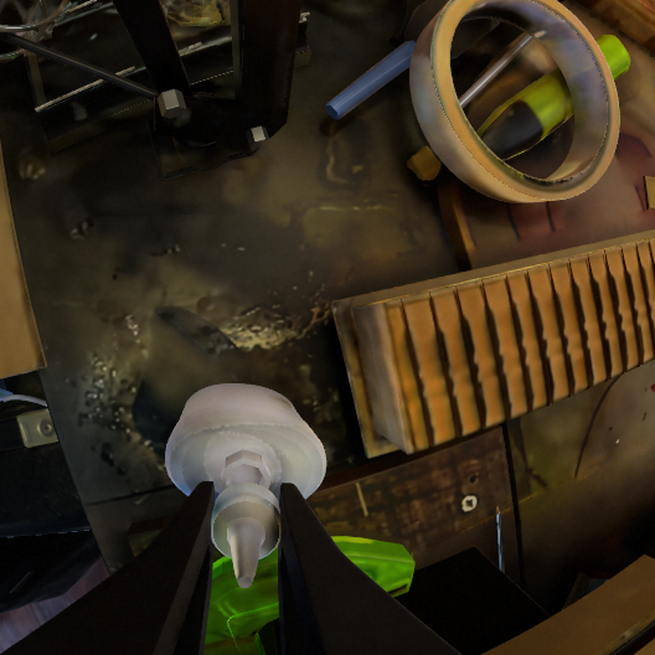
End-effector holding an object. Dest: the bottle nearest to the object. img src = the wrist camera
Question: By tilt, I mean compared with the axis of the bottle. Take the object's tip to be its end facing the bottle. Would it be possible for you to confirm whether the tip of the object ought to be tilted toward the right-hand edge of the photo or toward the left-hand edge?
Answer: It ought to be tilted toward the left-hand edge.
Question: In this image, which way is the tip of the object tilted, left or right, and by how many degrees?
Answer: Right, 2 degrees
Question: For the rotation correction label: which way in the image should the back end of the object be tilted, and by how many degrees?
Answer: Right, 2°
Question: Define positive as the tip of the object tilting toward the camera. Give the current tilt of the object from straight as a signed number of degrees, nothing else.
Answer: -3
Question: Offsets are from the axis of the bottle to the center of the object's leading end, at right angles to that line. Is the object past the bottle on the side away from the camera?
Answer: Yes
